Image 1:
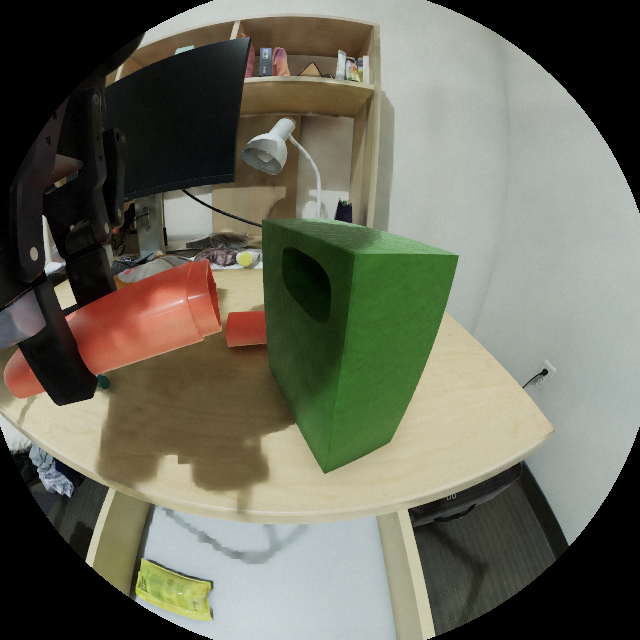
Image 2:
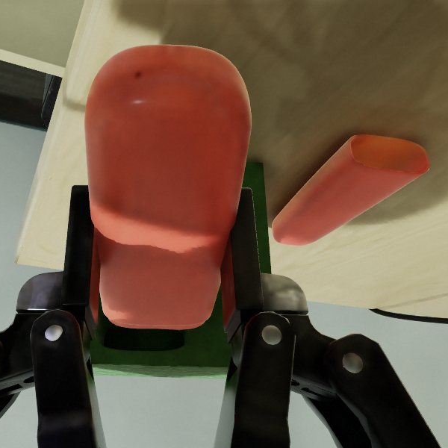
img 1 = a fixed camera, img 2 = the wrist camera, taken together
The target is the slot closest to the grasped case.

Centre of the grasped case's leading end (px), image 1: (213,289)
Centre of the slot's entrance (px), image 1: (300,279)
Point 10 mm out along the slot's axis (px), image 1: (273,283)
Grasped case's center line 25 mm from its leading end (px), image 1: (150,311)
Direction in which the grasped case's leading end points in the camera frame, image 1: [0.90, -0.30, 0.32]
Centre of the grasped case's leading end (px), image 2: (156,308)
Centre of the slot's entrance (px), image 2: (141,328)
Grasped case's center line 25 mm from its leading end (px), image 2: (158,280)
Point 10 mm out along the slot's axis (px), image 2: (141,323)
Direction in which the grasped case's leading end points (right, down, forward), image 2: [-0.01, 0.53, 0.85]
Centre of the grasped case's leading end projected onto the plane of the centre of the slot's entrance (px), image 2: (157,325)
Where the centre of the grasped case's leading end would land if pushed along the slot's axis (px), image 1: (293,278)
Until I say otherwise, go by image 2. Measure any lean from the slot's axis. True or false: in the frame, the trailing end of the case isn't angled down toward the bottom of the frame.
True
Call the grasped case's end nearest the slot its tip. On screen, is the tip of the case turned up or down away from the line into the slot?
down
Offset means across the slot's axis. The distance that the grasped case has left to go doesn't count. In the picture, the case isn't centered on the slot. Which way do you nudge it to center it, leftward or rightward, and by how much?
Leftward, 7.0 mm
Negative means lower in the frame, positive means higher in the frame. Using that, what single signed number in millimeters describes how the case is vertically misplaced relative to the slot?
+1.5 mm
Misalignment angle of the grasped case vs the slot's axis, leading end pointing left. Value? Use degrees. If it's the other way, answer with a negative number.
1
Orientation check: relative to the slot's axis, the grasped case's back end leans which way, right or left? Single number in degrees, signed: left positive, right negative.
-1
